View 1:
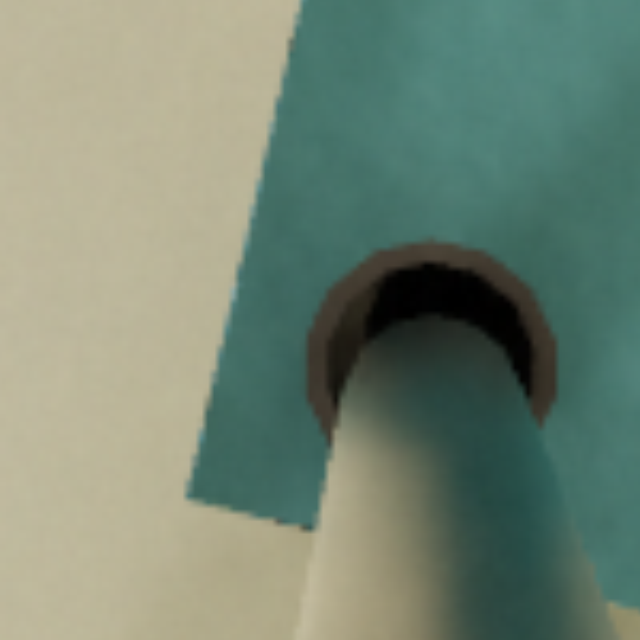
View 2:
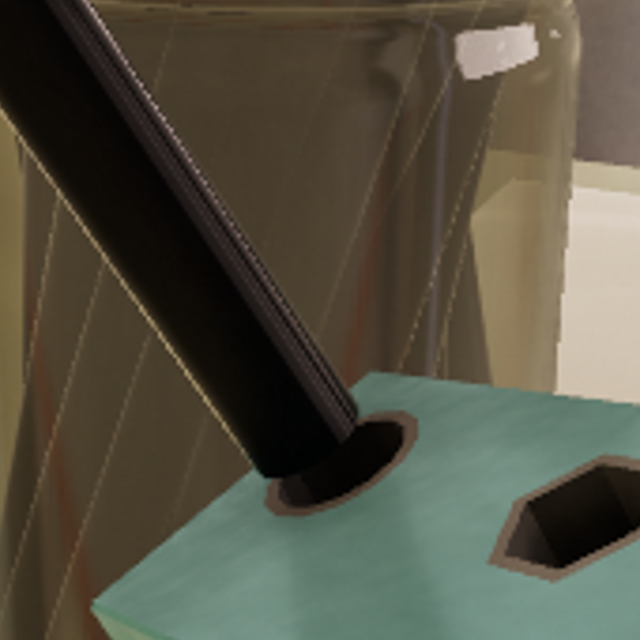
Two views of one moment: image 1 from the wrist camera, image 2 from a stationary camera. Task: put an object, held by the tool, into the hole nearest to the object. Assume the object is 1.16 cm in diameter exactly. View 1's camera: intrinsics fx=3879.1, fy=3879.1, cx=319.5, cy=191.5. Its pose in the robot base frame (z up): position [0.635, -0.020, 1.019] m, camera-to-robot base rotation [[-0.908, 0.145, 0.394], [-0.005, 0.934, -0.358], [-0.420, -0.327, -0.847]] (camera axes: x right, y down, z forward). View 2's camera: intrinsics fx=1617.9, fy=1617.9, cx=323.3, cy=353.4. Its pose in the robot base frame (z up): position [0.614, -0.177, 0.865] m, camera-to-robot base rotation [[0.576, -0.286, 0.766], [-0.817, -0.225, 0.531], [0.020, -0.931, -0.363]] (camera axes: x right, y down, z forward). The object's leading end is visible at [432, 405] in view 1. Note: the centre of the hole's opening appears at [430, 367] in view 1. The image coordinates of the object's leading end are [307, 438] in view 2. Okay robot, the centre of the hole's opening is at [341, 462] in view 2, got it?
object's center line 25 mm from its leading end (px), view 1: [436, 441]
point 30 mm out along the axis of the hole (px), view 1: [393, 405]
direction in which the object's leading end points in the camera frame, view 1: [0.02, -0.03, 1.00]
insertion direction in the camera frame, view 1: [0.10, -0.03, 0.99]
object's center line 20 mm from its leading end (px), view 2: [193, 271]
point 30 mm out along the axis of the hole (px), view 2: [183, 192]
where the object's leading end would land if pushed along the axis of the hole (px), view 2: [323, 465]
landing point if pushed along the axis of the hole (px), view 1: [436, 400]

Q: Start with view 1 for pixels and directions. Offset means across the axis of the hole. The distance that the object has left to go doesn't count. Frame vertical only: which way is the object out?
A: Toward the bottom

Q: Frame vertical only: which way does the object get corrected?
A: Toward the top

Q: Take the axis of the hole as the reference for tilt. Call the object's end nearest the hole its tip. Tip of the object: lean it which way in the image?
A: Right

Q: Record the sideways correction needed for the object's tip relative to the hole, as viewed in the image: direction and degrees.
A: Right, 4°

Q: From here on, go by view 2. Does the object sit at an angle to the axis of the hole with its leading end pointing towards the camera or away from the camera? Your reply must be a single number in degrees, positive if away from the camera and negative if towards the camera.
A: +3
